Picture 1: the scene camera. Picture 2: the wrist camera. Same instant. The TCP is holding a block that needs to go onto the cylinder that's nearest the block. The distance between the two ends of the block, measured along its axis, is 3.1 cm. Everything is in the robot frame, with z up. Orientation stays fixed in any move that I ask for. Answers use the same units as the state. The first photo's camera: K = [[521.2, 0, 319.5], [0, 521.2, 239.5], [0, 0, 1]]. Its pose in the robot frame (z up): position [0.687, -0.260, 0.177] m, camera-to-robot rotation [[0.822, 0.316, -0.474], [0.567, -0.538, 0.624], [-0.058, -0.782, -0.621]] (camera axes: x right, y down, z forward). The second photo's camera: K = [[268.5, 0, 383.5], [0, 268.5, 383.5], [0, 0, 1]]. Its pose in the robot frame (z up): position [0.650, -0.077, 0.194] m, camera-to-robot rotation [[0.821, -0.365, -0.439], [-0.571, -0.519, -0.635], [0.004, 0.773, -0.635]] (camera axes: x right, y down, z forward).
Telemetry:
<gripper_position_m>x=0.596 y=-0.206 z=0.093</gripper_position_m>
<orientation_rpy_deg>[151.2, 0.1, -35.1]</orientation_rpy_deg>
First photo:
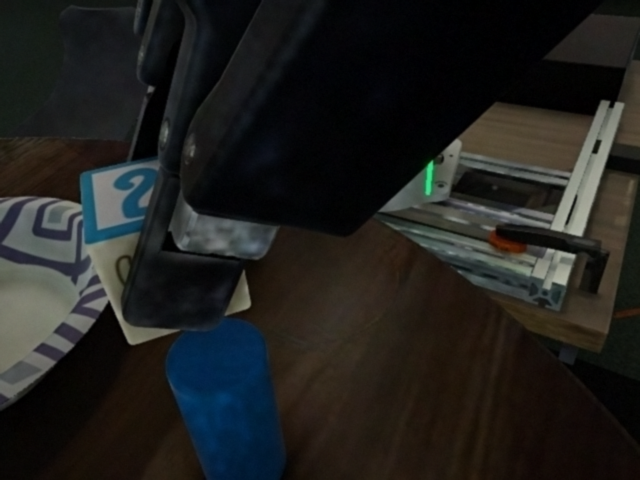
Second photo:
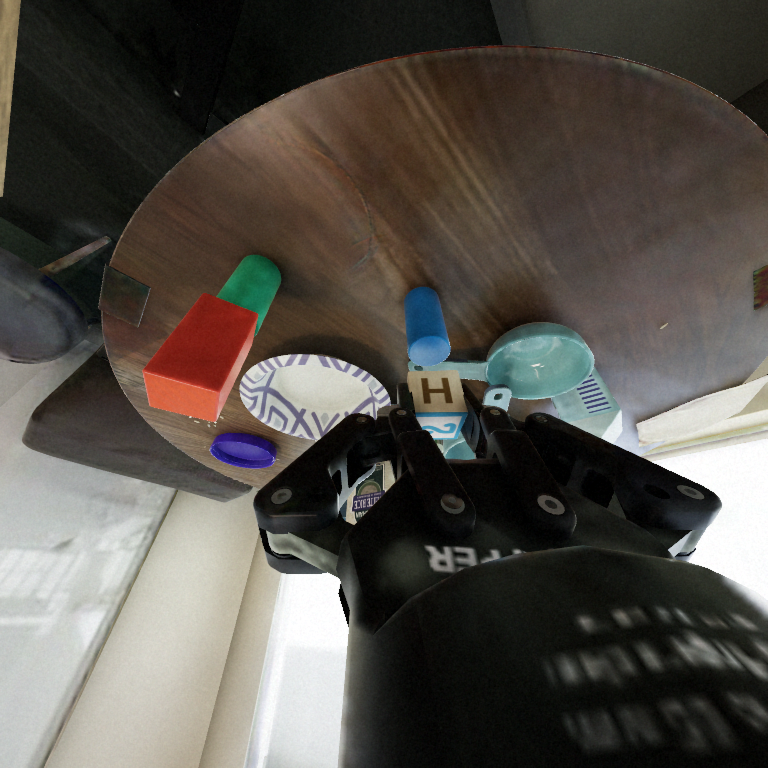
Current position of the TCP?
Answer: x=0.596 y=-0.206 z=0.093
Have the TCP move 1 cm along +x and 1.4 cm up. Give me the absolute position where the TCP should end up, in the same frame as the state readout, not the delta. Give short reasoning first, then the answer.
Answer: Now at x=0.596 y=-0.206 z=0.093
Move by x=0.010 y=0.000 z=0.014
x: 0.596 + 0.010 = 0.606
y: -0.206 + 0.000 = -0.206
z: 0.093 + 0.014 = 0.107
Final answer: x=0.606 y=-0.206 z=0.107
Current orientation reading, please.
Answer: [151.2, 0.1, -35.1]
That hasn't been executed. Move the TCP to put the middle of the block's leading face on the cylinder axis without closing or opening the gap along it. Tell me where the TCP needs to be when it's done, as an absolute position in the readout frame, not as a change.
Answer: x=0.600 y=-0.204 z=0.093
